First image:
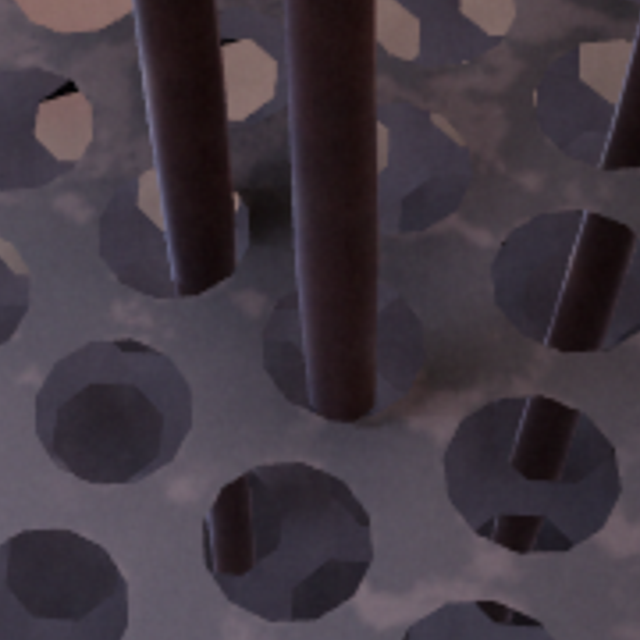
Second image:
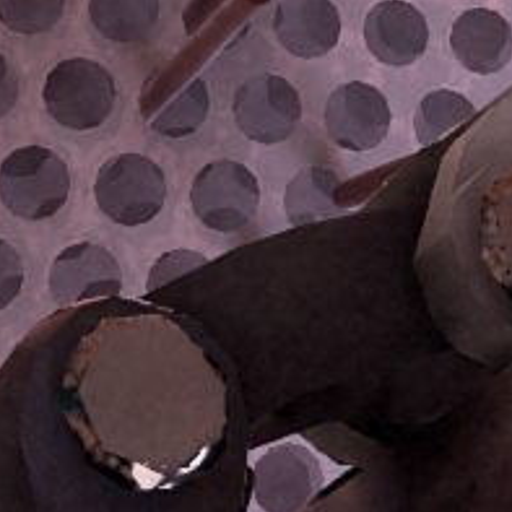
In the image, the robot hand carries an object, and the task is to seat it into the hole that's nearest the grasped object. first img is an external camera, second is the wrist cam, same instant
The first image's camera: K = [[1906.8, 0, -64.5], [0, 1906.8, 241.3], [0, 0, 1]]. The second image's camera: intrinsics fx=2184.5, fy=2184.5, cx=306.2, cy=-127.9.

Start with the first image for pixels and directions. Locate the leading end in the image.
(342, 392)
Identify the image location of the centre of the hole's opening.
(341, 346)
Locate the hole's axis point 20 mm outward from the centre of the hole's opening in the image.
(334, 125)
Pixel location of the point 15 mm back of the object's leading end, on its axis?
(340, 247)
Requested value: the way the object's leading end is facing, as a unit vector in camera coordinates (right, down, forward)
[0.19, 0.47, 0.86]
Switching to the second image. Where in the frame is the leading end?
(346, 196)
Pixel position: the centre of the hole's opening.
(318, 202)
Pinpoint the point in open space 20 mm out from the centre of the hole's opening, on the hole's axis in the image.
(374, 180)
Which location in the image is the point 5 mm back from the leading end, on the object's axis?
(361, 190)
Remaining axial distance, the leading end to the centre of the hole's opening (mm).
1.0 mm
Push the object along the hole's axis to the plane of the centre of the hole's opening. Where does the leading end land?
(343, 197)
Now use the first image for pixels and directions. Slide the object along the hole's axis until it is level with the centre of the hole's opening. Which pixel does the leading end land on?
(342, 401)
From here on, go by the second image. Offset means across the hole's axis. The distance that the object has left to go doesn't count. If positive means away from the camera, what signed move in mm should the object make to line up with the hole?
-3.0 mm
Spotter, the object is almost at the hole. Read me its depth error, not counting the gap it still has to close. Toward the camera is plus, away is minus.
-3.0 mm
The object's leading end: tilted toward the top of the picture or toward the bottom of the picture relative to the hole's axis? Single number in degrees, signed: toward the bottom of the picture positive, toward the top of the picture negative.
0
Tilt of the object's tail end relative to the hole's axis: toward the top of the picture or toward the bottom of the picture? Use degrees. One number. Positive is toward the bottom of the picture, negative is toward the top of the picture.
0
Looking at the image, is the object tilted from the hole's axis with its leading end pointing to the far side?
No
